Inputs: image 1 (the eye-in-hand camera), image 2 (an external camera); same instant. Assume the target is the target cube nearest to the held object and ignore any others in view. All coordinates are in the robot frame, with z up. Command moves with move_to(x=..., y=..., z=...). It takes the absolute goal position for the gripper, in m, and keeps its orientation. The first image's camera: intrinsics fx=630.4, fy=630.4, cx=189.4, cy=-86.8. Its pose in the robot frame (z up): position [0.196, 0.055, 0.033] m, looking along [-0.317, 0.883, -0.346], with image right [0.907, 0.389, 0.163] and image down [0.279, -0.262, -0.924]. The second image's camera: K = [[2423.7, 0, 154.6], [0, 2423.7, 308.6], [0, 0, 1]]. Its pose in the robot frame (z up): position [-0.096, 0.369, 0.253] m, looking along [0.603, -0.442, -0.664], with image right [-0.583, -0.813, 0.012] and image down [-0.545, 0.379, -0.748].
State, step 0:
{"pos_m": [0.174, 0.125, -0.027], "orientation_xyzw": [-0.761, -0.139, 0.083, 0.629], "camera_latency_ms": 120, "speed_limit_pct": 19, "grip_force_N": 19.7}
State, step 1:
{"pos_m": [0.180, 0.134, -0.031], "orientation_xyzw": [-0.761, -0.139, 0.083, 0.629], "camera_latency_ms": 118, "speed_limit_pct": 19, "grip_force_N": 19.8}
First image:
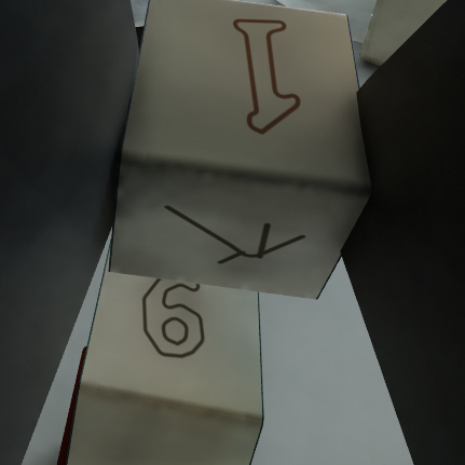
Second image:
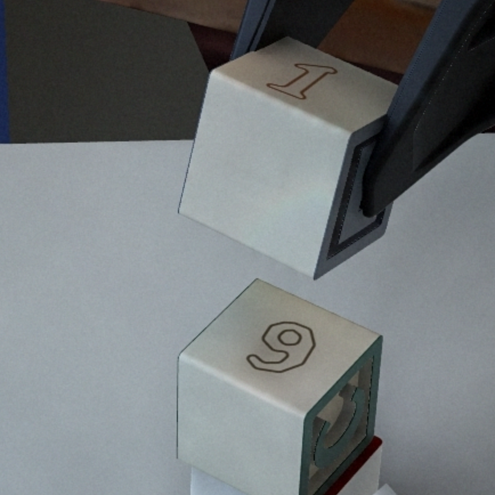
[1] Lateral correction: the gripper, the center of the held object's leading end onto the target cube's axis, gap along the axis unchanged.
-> move_to(x=0.178, y=0.134, z=-0.031)
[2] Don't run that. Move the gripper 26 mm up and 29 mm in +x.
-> move_to(x=0.209, y=0.134, z=-0.005)
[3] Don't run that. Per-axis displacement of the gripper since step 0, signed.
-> [0.006, 0.009, -0.004]
